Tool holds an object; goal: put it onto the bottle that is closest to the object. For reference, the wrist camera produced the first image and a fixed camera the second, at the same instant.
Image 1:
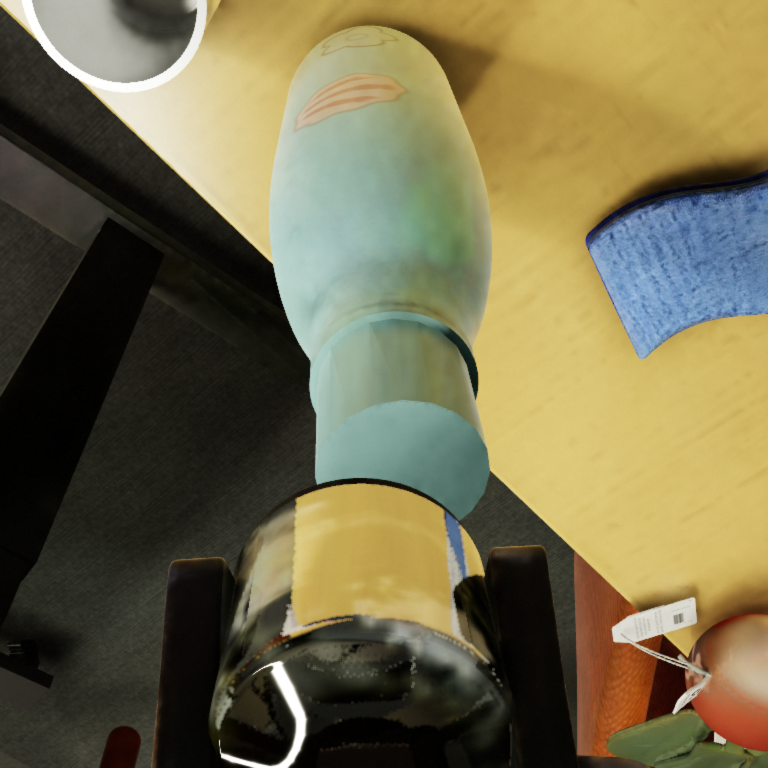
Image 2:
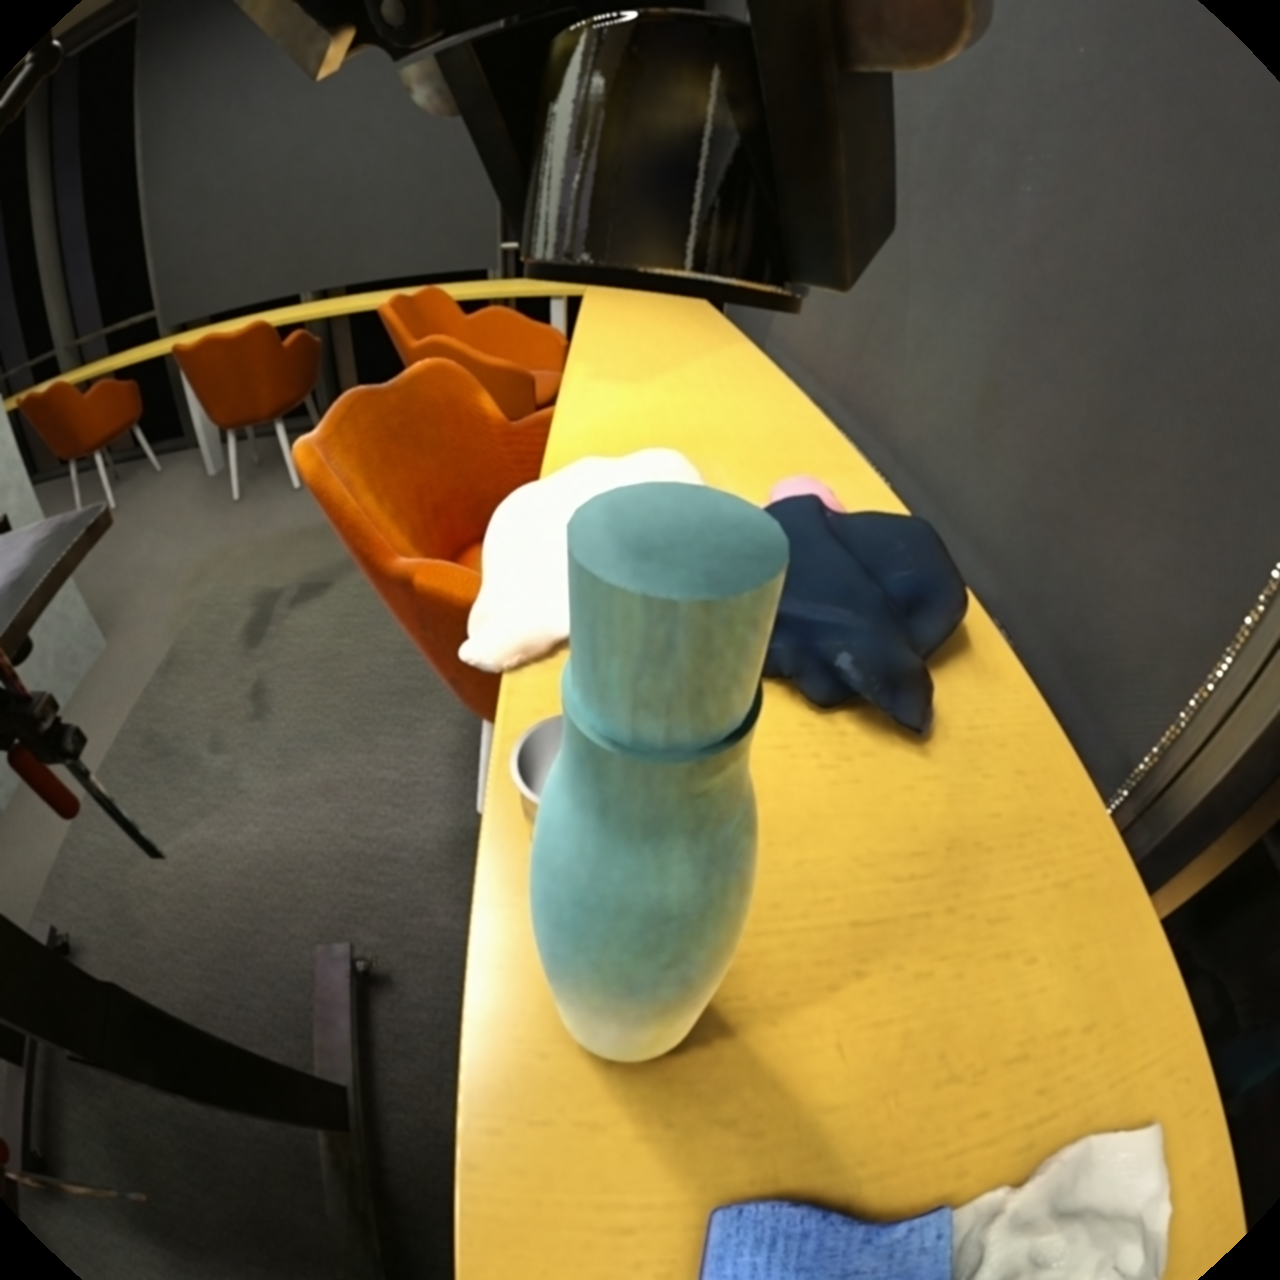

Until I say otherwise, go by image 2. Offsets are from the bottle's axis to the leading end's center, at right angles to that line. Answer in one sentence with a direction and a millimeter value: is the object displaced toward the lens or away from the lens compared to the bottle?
It is displaced 8 mm away from the lens.
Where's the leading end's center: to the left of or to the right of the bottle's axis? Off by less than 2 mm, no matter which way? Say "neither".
left
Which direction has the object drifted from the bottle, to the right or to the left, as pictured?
It has drifted to the left.
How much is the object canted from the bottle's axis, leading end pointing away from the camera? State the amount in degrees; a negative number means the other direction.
-4
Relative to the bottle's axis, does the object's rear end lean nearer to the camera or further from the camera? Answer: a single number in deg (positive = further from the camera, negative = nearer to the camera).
+4
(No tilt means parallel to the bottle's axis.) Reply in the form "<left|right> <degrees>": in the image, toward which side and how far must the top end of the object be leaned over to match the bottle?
left 4
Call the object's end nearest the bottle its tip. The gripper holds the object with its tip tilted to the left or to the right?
The tip is tilted to the left.
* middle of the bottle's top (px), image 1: (403, 474)
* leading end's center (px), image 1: (358, 580)
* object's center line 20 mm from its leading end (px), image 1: (363, 674)
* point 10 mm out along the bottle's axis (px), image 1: (406, 509)
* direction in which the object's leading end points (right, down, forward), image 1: [-0.06, -0.42, 0.90]
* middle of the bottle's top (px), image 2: (678, 529)
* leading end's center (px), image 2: (662, 291)
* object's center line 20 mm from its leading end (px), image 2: (683, 149)
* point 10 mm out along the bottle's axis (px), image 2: (684, 465)
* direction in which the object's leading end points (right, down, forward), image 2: [-0.13, 0.79, 0.60]
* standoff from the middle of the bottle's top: 32 mm
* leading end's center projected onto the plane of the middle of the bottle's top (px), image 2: (650, 499)
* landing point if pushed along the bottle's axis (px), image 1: (356, 456)
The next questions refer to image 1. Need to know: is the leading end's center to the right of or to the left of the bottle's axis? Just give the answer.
left
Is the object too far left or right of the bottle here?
left
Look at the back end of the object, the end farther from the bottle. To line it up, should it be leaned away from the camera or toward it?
Away
